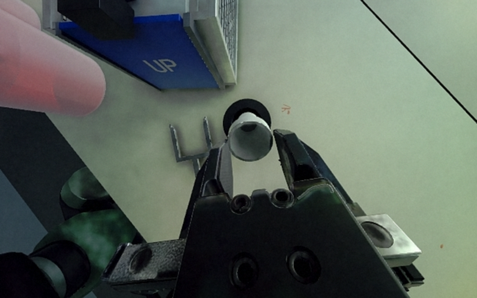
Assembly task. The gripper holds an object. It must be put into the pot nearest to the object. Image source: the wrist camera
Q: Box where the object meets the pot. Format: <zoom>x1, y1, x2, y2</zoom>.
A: <zoom>210, 70, 310, 170</zoom>
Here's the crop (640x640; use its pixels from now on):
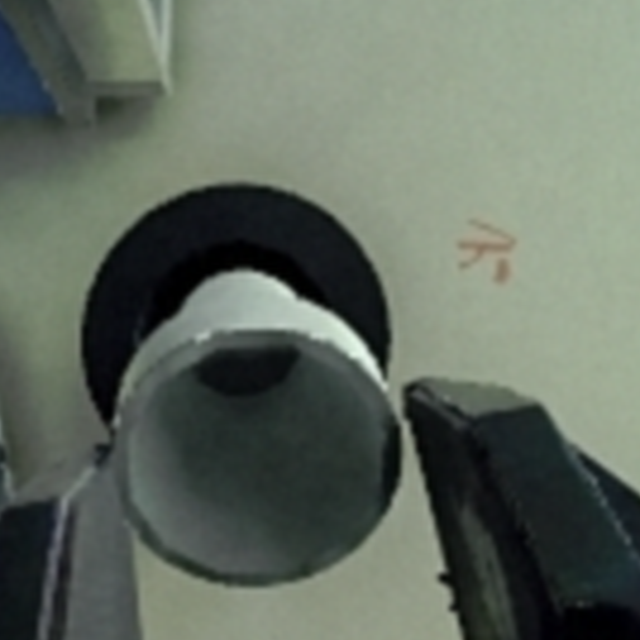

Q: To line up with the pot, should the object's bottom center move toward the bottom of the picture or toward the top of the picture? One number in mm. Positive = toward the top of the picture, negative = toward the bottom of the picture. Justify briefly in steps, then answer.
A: Bottom at (241, 335), pot at (233, 339)
Gap along the axis ≈ 7.7 mm
Pushed straight in, it lands at (243, 342)
Its miss has a component of 3.3 px toward the bottom of the picture
Scale that way ≈ 6.26 px/mm
Offset = 3.3 / 6.26 = 0.5 mm
Final answer: 0.5

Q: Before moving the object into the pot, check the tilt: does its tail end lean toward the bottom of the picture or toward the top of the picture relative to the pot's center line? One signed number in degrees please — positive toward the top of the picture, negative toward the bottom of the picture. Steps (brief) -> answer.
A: Bottom at (241, 335)
30 mm back along its center line: (249, 416)
If it were straight, that would be at (230, 299)
The difference has a component of 113.0 px toward the bottom of the picture
At about 8.16 px/mm, that's 113.0 / 8.16 = 13.8 mm
Its tail end leans asin(13.8 / 30) = 27° that way, so its bottom points toward the top of the picture
Final answer: -27

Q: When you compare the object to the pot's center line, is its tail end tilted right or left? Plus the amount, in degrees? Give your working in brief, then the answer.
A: Bottom at (241, 335)
30 mm back along its center line: (249, 416)
If it were straight, that would be at (230, 299)
The difference has a component of 18.3 px right
At about 8.13 px/mm, that's 18.3 / 8.13 = 2.3 mm
Its tail end leans asin(2.3 / 30) = 4° that way, so its bottom points left
Final answer: right, 4 deg
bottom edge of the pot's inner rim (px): (233, 435)
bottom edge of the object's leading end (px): (239, 397)
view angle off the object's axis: 19 deg
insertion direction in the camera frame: [0.10, -0.03, 0.99]
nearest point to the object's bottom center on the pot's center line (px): (230, 332)
